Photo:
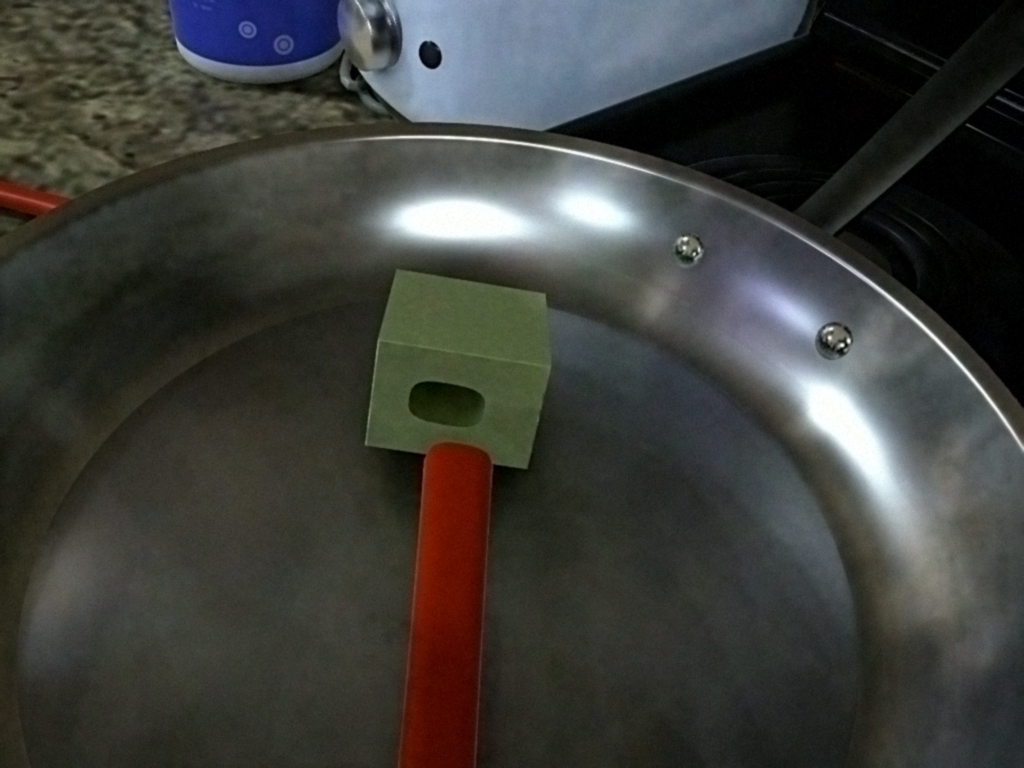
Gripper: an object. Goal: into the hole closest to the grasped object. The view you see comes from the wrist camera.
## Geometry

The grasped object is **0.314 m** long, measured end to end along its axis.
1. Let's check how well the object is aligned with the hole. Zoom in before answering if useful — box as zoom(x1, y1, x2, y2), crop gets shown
zoom(340, 280, 750, 690)
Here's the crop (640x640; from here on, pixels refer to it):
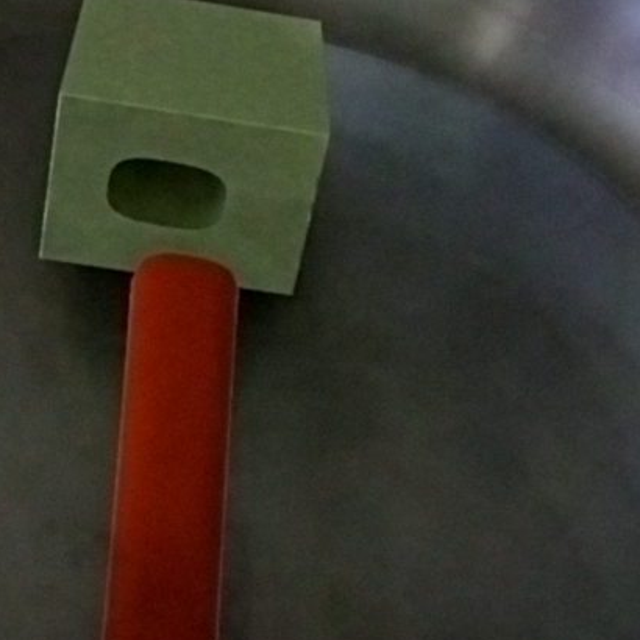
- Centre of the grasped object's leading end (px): (186, 262)
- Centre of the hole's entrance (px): (166, 194)
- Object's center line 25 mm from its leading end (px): (177, 386)
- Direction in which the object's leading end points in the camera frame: [0.01, -0.66, 0.76]
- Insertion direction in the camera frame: [0.00, -0.50, 0.86]
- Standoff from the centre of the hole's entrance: 28 mm
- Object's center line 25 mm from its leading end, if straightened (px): (178, 362)
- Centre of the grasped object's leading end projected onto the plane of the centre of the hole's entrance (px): (194, 170)
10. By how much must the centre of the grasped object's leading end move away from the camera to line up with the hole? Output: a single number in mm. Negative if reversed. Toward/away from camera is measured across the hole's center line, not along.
5
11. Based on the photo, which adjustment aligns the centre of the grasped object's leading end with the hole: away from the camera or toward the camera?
Away
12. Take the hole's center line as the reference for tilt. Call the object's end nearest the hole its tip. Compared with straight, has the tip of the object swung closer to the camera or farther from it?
closer
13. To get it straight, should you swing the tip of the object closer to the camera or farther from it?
farther
